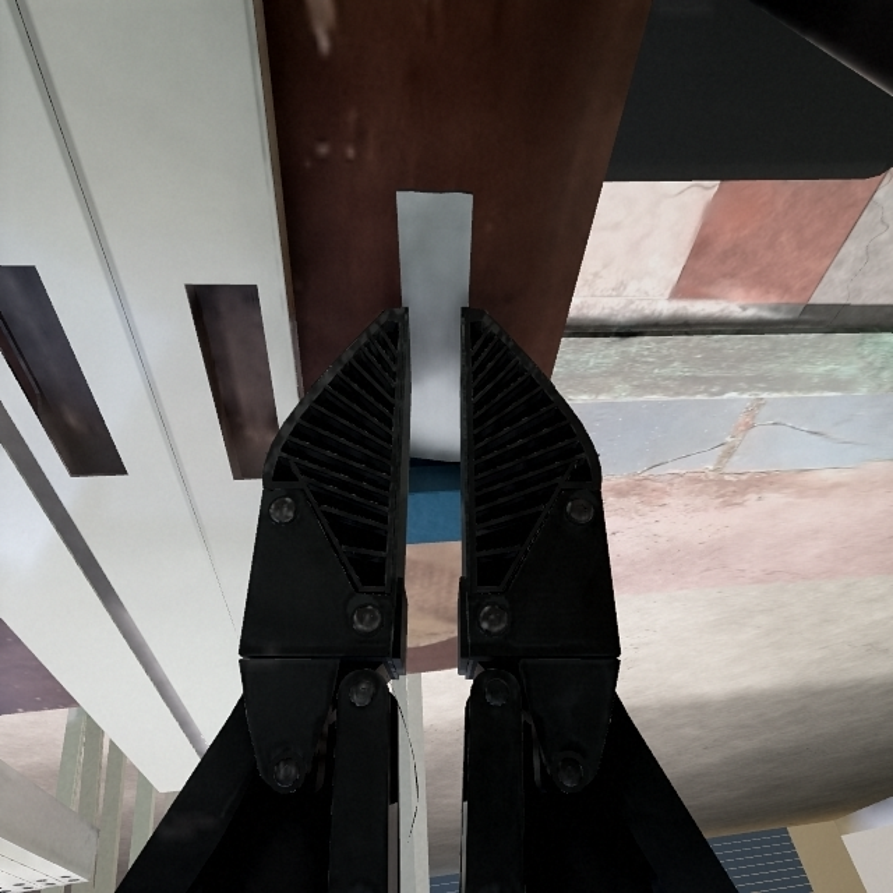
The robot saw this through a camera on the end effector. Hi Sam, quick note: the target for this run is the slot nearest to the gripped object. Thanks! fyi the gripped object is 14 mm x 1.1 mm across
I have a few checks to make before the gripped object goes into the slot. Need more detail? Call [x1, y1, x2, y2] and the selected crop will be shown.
[320, 290, 520, 490]
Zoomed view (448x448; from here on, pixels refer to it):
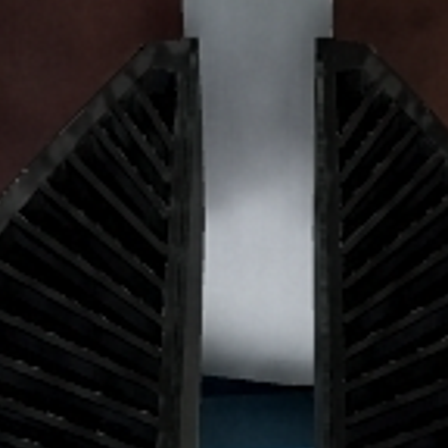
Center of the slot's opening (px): (257, 386)
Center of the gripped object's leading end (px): (259, 378)
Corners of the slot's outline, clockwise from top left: (194, 381), (318, 375), (320, 391), (196, 397)
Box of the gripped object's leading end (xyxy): [201, 370, 316, 387]
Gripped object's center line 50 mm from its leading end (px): (258, 36)
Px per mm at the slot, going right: 8.1
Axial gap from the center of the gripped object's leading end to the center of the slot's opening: 2.0 mm
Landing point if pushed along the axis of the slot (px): (258, 389)
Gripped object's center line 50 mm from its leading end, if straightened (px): (295, 35)
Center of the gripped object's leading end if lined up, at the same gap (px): (258, 375)
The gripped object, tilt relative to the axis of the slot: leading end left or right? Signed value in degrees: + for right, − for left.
4
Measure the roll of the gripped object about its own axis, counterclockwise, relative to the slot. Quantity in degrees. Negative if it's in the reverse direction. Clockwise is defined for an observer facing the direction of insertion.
-13
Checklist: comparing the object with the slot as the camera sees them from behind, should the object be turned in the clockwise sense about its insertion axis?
No
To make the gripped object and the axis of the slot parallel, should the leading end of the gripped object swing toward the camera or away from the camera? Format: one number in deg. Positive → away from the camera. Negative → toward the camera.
-1
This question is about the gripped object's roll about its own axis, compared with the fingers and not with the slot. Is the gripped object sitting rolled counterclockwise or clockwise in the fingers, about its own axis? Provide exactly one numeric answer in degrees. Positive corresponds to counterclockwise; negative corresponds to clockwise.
-6
